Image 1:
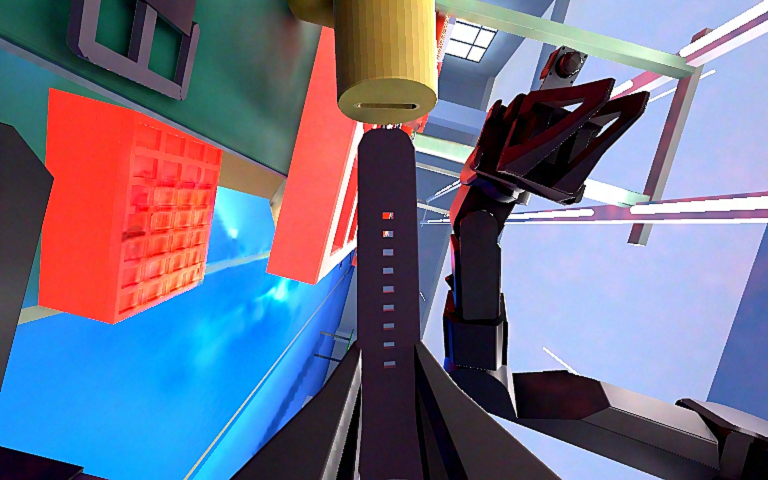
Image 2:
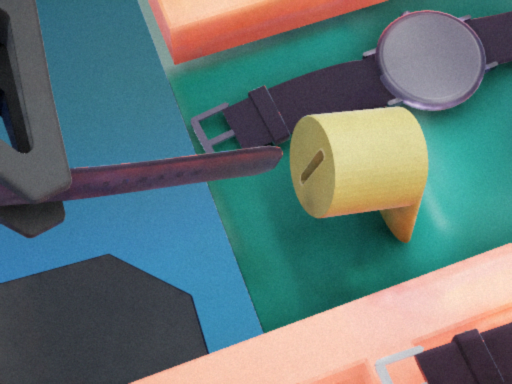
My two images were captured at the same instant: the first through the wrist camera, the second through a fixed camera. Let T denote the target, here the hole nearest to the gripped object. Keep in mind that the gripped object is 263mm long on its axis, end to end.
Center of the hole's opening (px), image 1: (387, 105)
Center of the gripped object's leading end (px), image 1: (385, 129)
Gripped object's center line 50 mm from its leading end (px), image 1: (390, 272)
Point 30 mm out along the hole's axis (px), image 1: (390, 187)
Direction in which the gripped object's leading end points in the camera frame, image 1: [-0.03, -1.00, 0.01]
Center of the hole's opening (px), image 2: (311, 167)
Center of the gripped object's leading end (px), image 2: (278, 159)
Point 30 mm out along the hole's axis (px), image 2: (232, 176)
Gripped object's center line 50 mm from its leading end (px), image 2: (140, 171)
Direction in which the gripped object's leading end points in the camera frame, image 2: [0.93, -0.09, 0.37]
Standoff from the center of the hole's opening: 10.7 mm
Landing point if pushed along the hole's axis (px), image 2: (305, 155)
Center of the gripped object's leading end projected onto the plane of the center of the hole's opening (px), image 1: (384, 98)

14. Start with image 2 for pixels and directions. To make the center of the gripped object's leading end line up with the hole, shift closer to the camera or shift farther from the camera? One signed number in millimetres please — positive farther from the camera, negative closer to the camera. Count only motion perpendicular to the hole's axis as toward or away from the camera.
-3.8

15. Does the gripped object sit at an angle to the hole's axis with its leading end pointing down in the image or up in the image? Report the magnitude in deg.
Down, 1°
